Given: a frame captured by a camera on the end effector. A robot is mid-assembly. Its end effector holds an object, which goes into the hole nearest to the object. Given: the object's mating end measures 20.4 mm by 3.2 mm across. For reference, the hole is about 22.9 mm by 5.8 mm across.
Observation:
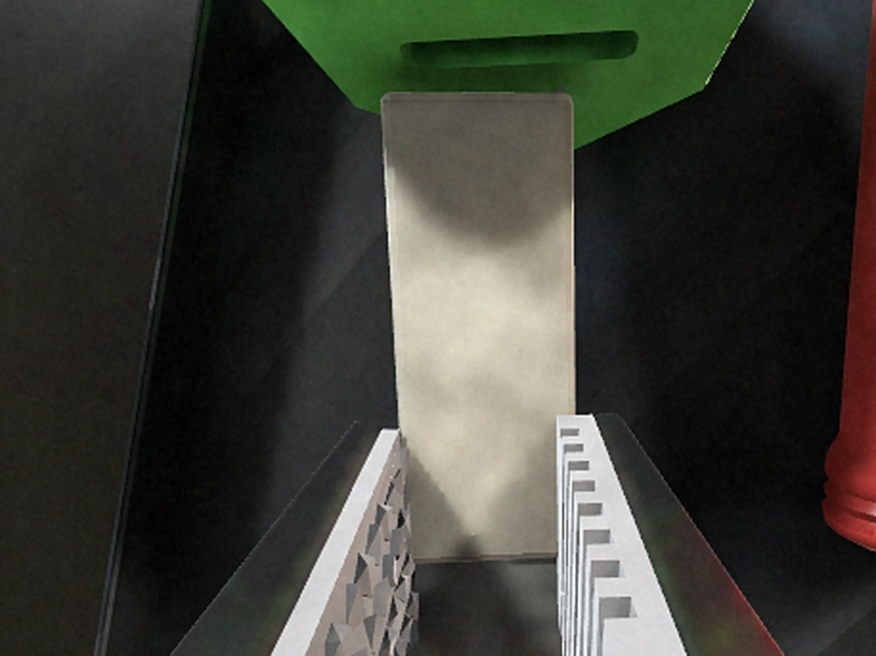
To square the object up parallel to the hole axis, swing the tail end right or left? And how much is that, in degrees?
1° right
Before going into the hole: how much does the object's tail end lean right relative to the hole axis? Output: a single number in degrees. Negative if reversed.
-1
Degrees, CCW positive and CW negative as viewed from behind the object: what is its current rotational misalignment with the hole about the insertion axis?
-8°
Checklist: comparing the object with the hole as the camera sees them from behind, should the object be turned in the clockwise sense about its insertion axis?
No
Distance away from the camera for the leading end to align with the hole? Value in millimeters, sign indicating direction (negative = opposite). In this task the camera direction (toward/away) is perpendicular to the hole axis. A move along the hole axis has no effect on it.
-3.0
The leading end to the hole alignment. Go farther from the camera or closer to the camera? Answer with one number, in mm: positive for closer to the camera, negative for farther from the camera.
3.0
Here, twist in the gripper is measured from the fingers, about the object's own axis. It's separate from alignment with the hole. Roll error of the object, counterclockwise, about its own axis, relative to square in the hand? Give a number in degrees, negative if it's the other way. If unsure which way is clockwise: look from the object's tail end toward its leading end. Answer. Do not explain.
-3
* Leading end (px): (480, 81)
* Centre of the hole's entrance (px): (518, 50)
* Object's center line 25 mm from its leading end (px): (482, 330)
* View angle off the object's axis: 68°
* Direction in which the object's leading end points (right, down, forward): [0.00, -0.99, -0.17]
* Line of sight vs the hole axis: 67°
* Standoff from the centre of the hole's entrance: 1.6 mm
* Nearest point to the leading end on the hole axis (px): (519, 68)
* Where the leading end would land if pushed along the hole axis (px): (480, 65)
